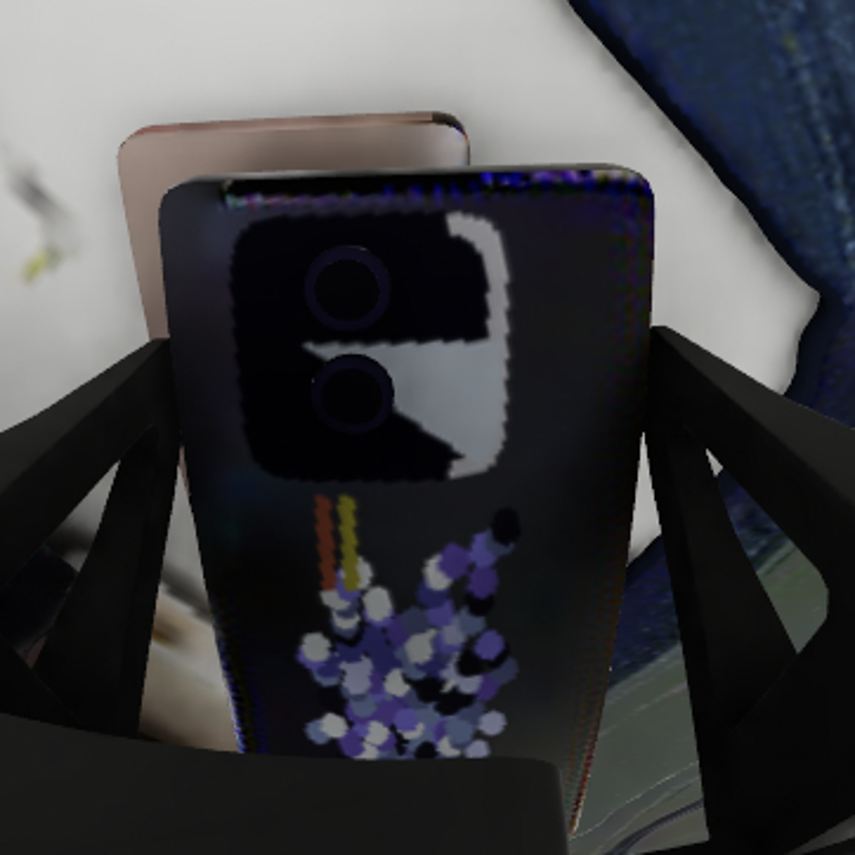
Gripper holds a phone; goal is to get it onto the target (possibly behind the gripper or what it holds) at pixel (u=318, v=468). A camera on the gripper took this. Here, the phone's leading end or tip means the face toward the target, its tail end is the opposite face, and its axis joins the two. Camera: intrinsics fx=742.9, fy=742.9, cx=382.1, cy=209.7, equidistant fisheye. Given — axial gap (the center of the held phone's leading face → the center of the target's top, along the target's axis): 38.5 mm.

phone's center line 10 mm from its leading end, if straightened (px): (415, 635)
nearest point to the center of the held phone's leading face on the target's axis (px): (299, 594)
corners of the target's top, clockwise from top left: (108, 137), (470, 120), (462, 660), (232, 657)
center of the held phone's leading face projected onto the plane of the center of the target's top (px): (414, 467)
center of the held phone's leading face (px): (415, 594)
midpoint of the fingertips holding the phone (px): (410, 365)
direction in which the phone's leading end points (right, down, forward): [0.03, -0.15, 0.99]
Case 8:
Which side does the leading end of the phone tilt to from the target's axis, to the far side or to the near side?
far side
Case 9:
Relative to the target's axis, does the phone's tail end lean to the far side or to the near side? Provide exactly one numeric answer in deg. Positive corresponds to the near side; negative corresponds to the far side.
13
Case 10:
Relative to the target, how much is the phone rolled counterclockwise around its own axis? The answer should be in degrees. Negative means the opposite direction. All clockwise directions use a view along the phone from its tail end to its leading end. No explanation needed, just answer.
0
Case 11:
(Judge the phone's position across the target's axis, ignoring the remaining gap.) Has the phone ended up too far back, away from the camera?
No
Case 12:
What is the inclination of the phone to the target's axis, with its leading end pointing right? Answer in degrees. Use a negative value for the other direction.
1
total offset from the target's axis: 22 mm
